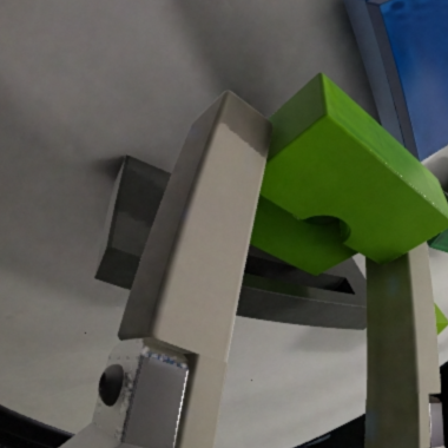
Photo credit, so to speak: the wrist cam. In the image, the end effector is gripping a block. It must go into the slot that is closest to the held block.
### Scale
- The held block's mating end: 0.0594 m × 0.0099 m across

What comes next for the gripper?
Swing the block's tail end 17° to the left and 11° further from the camera, pivoting on its leading end. Turn it 6° anticlockwise, as seen from its tail end. Shift the block 20 mm to the right and 7 mm further from the camera. Then push it straight in.
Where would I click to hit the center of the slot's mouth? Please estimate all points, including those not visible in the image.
(295, 275)
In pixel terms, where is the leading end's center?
(258, 237)
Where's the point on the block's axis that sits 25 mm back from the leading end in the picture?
(306, 204)
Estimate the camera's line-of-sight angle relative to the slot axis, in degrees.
58
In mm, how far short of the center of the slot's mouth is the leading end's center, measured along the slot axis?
8 mm
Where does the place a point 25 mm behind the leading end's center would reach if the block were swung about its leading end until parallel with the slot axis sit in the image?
(294, 184)
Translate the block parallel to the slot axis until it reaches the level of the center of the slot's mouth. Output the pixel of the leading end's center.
(247, 252)
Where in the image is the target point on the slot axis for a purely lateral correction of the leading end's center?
(307, 260)
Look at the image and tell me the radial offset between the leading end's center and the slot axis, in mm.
21
